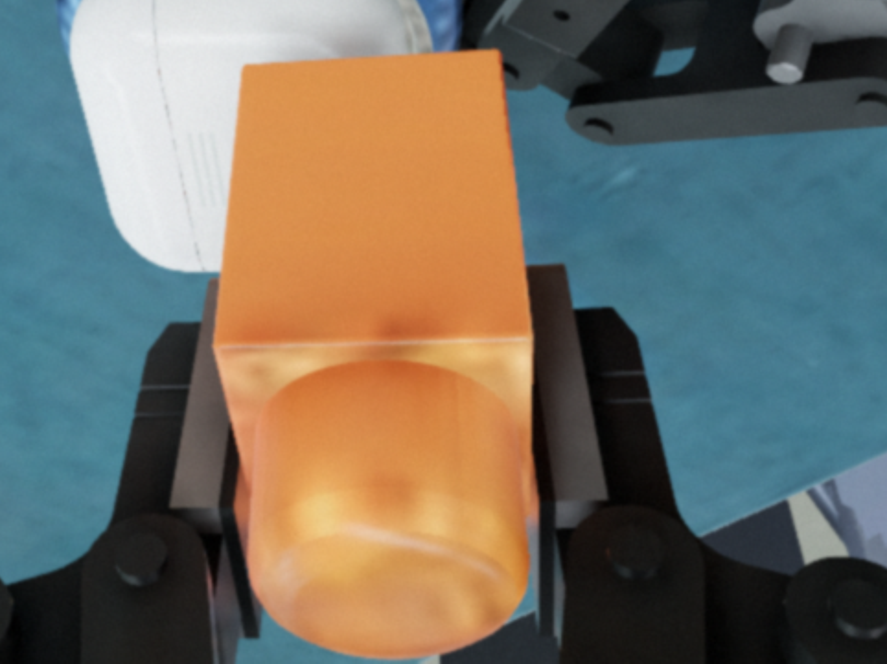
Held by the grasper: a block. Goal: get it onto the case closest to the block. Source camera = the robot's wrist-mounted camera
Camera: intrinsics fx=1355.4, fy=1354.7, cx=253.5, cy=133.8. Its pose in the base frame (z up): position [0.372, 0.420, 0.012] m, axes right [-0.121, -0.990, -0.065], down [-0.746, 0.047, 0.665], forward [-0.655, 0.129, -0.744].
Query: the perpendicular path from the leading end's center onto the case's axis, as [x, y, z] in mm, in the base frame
[1.7, 19.2, 0.0]

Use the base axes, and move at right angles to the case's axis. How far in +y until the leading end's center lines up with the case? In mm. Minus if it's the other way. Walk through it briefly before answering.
Move right ≈ -19.3 mm, along [-0.13, -0.99, 0.00]
Move away from the camera ≈ 0.7 mm, along [-0.99, 0.13, 0.00]
y: -19.3 × -0.99 + 0.7 × 0.13 = 19.2 mm
Answer: +19.2

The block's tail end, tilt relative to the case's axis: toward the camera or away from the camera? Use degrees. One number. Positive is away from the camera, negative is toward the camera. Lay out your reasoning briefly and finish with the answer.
If it were straight, the block would be seen about 46° from end-on
It's seen about 48° from end-on
Its tail end leans 48 - 46 = 2° away from the camera, so its leading end points toward the camera
Answer: +2

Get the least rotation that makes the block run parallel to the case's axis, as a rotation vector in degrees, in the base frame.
[0, 2, 0]

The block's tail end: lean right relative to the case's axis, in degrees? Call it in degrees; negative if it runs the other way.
0

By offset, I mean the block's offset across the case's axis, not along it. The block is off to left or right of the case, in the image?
Right

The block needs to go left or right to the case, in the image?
Left

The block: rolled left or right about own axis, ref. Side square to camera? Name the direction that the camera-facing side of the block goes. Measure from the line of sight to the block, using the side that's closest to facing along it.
Left

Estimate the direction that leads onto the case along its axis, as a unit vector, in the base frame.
[0.00, 0.00, -1.00]

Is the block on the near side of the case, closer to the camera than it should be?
Yes
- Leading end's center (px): (386, 236)
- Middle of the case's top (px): (243, 169)
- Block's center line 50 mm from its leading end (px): (391, 599)
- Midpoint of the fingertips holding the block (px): (389, 361)
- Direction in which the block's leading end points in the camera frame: [0.06, -0.69, 0.72]
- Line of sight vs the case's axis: 43°
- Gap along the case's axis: 12.0 mm
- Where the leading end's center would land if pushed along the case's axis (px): (385, 172)
